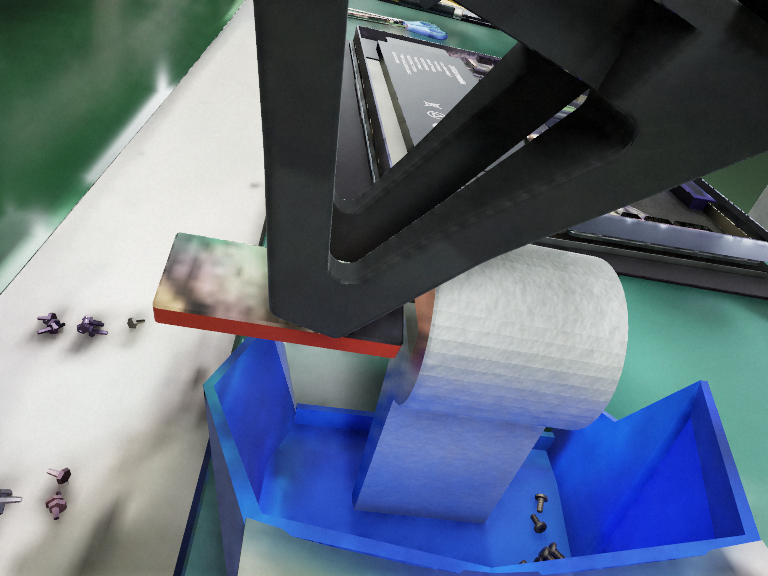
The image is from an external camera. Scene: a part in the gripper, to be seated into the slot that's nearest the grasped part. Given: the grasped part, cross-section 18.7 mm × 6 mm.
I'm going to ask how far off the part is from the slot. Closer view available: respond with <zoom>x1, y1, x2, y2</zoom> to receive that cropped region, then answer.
<zoom>150, 180, 540, 570</zoom>
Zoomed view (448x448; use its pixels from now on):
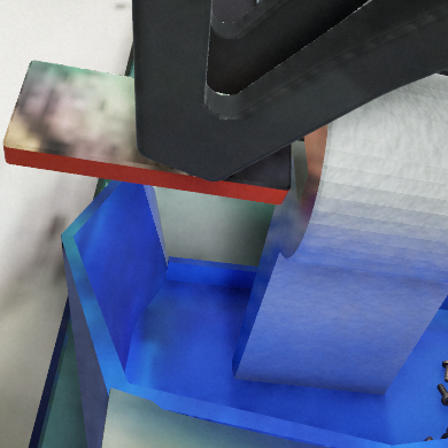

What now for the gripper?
Turn the part 17.9 deg anticlockwise, as seen from its tail end. Then slide it straight in.

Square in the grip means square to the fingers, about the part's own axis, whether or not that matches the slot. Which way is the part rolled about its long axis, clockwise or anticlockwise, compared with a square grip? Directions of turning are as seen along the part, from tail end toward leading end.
clockwise
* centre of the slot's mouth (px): [299, 154]
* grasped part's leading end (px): [287, 154]
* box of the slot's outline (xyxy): [291, 108, 308, 205]
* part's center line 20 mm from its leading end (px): [177, 135]
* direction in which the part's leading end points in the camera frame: [0.97, 0.17, 0.18]
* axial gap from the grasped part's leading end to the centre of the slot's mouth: 2.2 mm
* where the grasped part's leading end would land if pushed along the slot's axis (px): [299, 156]
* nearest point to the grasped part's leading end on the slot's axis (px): [287, 152]
